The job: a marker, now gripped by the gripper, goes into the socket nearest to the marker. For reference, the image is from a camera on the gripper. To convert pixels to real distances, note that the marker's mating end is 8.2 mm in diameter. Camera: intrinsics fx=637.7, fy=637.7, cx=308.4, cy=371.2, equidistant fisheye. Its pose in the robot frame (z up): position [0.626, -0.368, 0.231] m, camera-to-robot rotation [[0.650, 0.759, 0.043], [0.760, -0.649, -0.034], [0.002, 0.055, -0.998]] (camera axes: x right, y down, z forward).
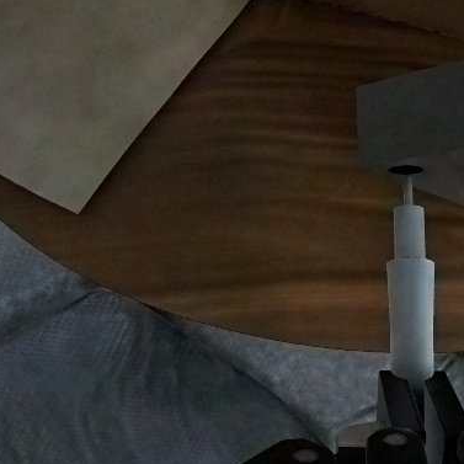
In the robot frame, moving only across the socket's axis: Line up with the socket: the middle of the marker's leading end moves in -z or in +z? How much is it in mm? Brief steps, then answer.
Move right ≈ -0.4 mm, along [0.63, 0.76, 0.16]
Move away from the camera ≈ -1.8 mm, along [0.10, 0.12, -0.99]
z: -0.4 × 0.16 + -1.8 × -0.99 = 1.7 mm
Final answer: +z, 1.7 mm

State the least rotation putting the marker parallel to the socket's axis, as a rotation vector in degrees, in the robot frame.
[4, 4, 1]

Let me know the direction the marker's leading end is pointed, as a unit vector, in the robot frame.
[-0.76, 0.65, -0.10]

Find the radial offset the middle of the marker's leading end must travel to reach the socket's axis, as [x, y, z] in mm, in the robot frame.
[-0.4, -0.5, 1.7]

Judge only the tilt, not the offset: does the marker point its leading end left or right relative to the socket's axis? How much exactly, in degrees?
0 degrees

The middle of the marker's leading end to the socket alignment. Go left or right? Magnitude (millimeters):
Left, 0.4 mm

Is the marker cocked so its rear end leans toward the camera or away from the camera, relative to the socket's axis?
Toward

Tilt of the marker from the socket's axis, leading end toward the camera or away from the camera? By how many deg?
Away, 6 degrees

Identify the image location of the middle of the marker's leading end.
(407, 175)

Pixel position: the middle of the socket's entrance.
(405, 170)

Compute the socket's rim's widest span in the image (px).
36 px

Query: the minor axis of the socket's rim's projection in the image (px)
9 px

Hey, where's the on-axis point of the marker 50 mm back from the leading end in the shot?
(411, 354)

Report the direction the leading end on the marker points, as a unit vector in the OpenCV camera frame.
[0.00, -1.00, 0.05]

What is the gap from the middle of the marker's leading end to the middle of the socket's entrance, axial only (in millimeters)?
1.0 mm

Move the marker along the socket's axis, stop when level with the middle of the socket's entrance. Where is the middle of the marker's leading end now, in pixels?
(407, 171)
